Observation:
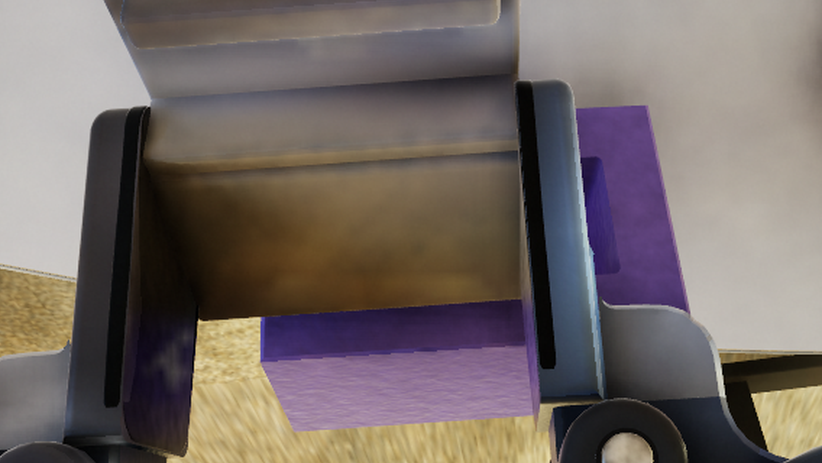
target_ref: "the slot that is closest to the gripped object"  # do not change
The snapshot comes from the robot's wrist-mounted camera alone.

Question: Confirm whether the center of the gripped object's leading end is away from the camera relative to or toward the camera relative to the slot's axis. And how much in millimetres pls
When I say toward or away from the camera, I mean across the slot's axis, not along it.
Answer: 10 mm toward

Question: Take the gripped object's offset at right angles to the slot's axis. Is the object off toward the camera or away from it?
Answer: toward

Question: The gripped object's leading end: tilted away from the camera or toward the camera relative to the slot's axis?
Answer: Toward

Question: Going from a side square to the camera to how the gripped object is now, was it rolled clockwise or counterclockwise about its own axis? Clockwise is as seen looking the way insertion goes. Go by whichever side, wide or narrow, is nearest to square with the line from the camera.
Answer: Clockwise

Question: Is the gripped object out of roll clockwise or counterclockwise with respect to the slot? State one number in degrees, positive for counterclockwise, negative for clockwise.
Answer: -1

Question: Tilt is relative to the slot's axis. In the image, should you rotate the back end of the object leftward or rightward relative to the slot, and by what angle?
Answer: Rightward, 4°

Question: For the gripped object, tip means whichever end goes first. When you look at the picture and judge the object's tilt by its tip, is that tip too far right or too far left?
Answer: The tip is too far right.
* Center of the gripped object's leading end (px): [362, 250]
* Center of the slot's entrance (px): [468, 220]
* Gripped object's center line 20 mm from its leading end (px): [341, 159]
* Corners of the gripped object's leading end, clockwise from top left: [211, 202], [513, 181], [527, 302], [198, 325]
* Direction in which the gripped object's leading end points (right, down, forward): [0.04, 0.54, 0.84]
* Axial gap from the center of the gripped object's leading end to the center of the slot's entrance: 10 mm
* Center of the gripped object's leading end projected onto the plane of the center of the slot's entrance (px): [367, 281]
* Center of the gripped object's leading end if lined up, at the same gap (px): [471, 186]
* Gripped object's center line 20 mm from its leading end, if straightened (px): [352, 174]
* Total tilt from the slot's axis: 7°
